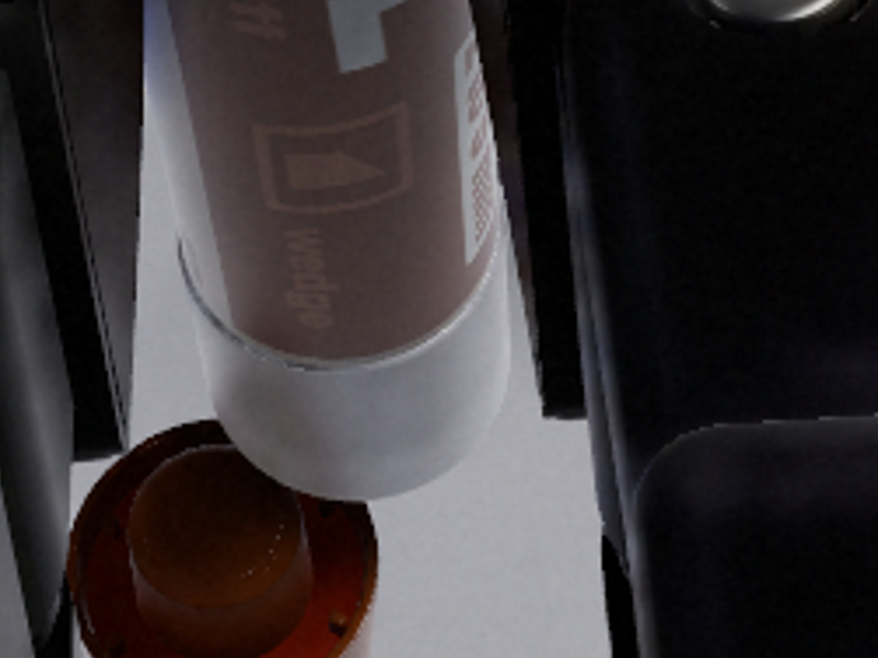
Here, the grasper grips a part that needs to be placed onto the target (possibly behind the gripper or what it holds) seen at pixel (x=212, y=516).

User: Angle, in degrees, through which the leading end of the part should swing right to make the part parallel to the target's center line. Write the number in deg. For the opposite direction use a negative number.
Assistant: -1
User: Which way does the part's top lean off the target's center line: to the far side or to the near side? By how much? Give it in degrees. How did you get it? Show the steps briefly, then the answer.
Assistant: Leading end at (357,358)
30 mm back along its center line: (322,89)
If it were straight, that would be at (328,57)
The difference has a component of 30.5 px to the near side
At about 16.04 px/mm, that's 30.5 / 16.04 = 1.9 mm
Its top leans asin(1.9 / 30) = 4° that way, so its leading end points to the far side
=> 4° to the near side
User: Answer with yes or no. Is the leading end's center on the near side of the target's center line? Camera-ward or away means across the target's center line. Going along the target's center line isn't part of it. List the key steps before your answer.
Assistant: Leading end at (357,358), target at (212,516)
Gap along the axis ≈ 3.8 mm
Pushed straight on, it lands at (360,391)
Its miss has a component of 102.3 px to the far side
Scale that way ≈ 15.42 px/mm
Offset = 102.3 / 15.42 = 6.6 mm
=> no
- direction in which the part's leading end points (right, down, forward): [0.09, 0.64, 0.76]
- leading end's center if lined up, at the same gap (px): (207,484)
